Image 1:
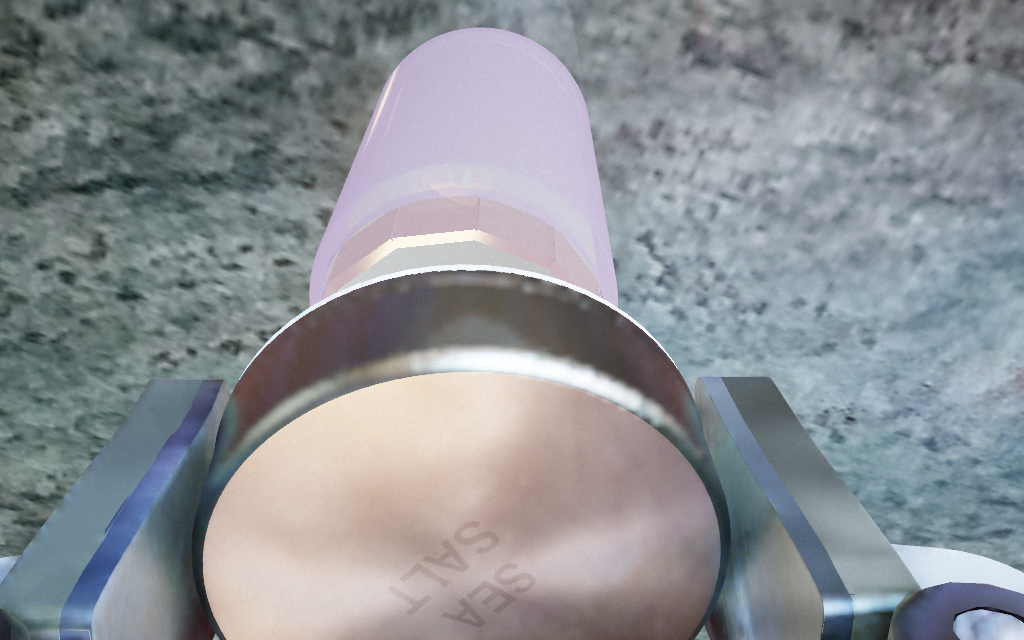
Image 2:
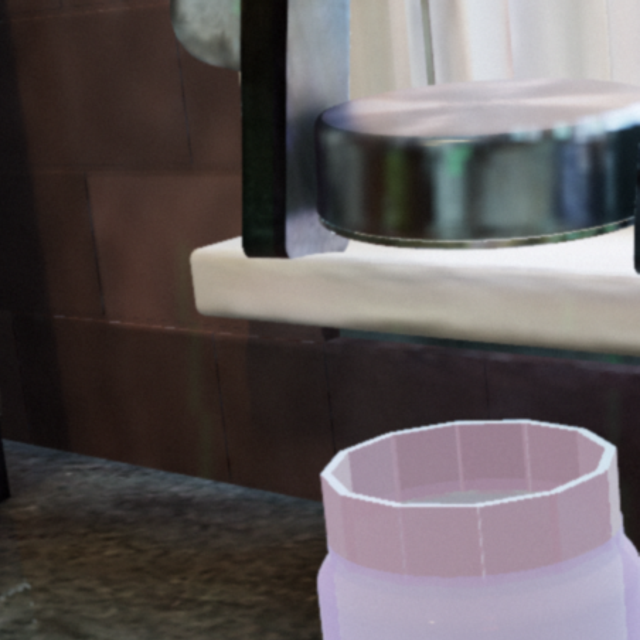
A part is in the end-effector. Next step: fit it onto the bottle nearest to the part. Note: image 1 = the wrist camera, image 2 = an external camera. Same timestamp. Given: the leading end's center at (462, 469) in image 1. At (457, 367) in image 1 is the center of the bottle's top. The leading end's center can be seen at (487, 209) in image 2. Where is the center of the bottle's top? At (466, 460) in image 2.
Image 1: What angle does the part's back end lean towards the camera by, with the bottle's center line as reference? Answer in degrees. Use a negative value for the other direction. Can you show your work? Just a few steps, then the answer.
Leading end at (462, 469)
10 mm back along its center line: (465, 547)
If it were straight, that would be at (456, 543)
The difference has a component of 3.1 px away from the camera
At about 8.84 px/mm, that's 3.1 / 8.84 = 0.4 mm
Its back end leans asin(0.4 / 10) = 2° that way, so its leading end points towards the camera
So: -2
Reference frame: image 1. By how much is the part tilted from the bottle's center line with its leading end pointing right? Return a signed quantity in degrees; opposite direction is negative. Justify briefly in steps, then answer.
Leading end at (462, 469)
10 mm back along its center line: (465, 547)
If it were straight, that would be at (456, 543)
The difference has a component of 8.7 px right
At about 11.73 px/mm, that's 8.7 / 11.73 = 0.7 mm
Its back end leans asin(0.7 / 10) = 4° that way, so its leading end points left
So: -4
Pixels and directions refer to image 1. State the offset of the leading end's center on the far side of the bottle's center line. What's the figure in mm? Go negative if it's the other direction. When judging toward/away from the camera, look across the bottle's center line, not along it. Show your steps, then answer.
Image 1: leading end at (462, 469), bottle at (457, 367)
Image 2: leading end at (487, 209), bottle at (466, 460)
Let g be the gap along the axis, d the offset away from image 1's camera, and s the offset to the right in image 1
s ≈ 1.7 mm
In image 1 it looks 9.5 mm out along the axis: 0.54 g + 0.84 d - 0.01 s = 9.5
In image 2 it looks 33.0 mm out along the axis: 0.95 g - 0.27 d - 0.13 s = 33.0
Solving: g = 32.3 mm, d = -9.4 mm
So: -9.4
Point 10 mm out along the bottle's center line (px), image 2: (460, 388)
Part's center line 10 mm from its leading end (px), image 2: (485, 134)
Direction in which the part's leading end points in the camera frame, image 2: [0.10, 0.94, 0.32]
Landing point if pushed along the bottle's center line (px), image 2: (506, 440)
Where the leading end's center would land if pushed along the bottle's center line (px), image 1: (477, 303)
